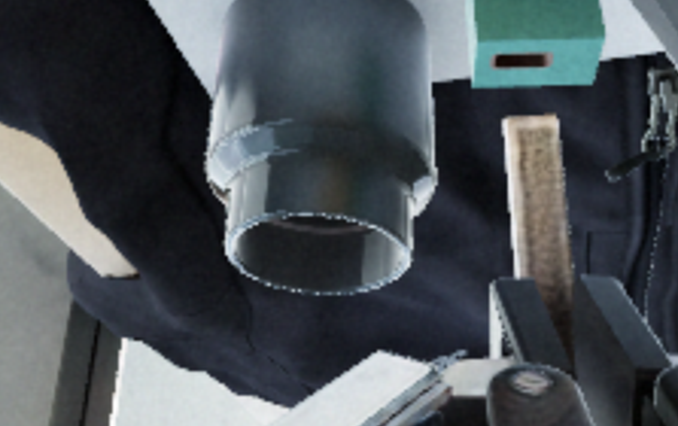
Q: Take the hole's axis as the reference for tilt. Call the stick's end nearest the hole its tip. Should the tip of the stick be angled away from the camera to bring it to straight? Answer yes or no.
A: yes

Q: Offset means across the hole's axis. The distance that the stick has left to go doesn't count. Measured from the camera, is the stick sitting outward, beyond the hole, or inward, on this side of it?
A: Inward

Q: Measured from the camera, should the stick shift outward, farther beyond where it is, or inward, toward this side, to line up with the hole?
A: Outward

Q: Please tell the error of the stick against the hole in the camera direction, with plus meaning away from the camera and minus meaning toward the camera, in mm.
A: -1.9 mm
